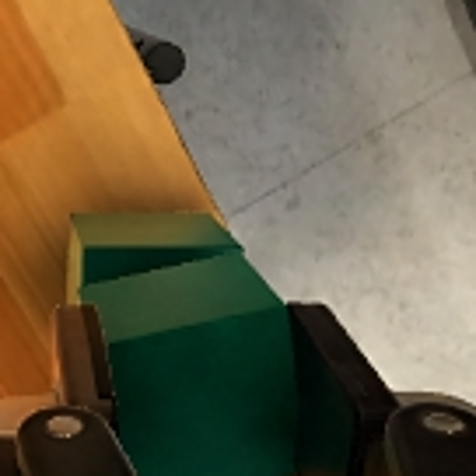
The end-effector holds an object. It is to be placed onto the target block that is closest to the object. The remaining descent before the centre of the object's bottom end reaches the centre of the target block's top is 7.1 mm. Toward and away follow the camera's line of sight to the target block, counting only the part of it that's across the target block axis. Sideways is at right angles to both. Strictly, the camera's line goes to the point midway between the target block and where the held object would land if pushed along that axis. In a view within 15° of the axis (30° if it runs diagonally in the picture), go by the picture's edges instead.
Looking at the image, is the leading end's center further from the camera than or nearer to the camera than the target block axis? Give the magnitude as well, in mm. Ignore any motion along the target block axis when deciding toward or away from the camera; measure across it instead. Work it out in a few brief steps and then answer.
Leading end at (170, 345), target block at (158, 325)
Gap along the axis ≈ 7.1 mm
Pushed straight on, it lands at (164, 332)
Its miss has a component of 8.8 px further from the camera
Scale that way ≈ 5.05 px/mm
Offset = 8.8 / 5.05 = 1.7 mm
Answer: 1.7 mm further
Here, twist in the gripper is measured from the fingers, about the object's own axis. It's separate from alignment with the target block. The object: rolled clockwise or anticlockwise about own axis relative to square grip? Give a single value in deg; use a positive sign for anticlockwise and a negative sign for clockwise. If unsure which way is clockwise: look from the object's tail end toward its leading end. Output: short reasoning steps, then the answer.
Across its leading end, its midline runs from (91, 362) to (251, 327)
Square in the fingers, that would run from (89, 347) to (252, 343)
So it's rolled about 12° anticlockwise
Answer: +12
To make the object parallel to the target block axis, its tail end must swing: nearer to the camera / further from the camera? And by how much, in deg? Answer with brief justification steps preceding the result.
If it were straight, the object would be seen about 23° from end-on
It's seen about 23° from end-on
Its tail end leans 23 - 23 = 0°
Answer: 0°
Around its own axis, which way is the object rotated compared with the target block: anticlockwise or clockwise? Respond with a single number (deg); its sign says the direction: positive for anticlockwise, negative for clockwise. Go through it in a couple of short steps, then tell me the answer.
Across its leading end, its midline runs from (91, 362) to (251, 327)
Matched to the target block, that would run from (89, 345) to (252, 345)
So it's rolled about 13° anticlockwise
Answer: +13
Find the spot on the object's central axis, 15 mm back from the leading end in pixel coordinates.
(186, 377)
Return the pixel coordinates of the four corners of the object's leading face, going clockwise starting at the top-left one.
(75, 287), (241, 250), (262, 400), (105, 433)
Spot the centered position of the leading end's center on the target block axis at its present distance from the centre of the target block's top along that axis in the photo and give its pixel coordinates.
(165, 338)
